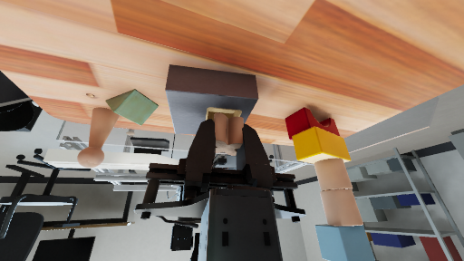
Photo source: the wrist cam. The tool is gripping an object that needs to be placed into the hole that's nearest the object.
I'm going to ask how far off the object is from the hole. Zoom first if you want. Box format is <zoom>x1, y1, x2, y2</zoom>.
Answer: <zoom>180, 70, 280, 170</zoom>
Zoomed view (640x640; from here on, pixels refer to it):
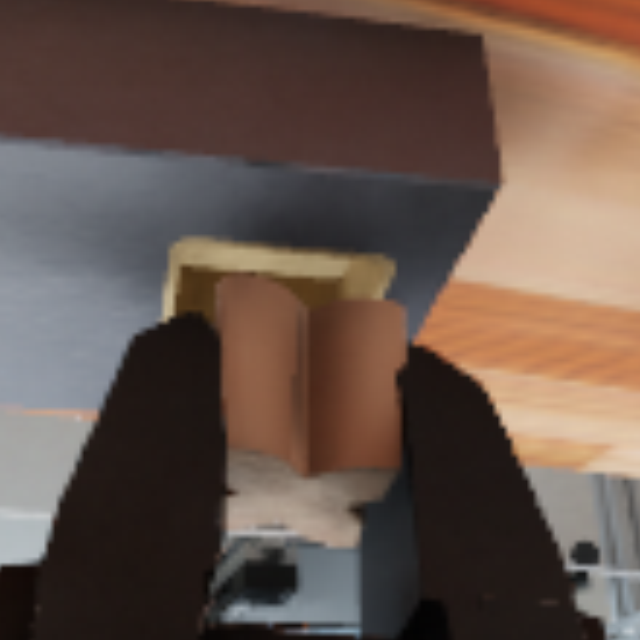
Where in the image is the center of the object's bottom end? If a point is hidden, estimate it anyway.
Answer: (295, 338)
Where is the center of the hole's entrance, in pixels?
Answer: (273, 306)
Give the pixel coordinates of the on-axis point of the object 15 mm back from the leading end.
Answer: (294, 434)
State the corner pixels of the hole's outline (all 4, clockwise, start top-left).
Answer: (182, 243), (393, 260), (347, 358), (167, 347)
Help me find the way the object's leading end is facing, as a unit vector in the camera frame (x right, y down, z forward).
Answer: [0.00, -0.86, 0.51]
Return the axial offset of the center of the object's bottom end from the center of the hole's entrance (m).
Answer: 0.0082
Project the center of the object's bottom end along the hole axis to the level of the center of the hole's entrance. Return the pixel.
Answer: (294, 287)
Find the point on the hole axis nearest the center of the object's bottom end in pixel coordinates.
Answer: (274, 356)
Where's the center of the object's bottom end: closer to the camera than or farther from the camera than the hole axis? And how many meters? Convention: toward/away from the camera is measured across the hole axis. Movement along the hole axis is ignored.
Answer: 0.0052 m closer
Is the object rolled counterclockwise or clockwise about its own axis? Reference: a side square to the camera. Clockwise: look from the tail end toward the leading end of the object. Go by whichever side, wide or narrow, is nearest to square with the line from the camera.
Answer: clockwise
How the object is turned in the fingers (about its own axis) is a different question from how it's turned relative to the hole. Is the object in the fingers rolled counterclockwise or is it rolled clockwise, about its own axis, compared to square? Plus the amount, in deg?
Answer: 3 degrees clockwise
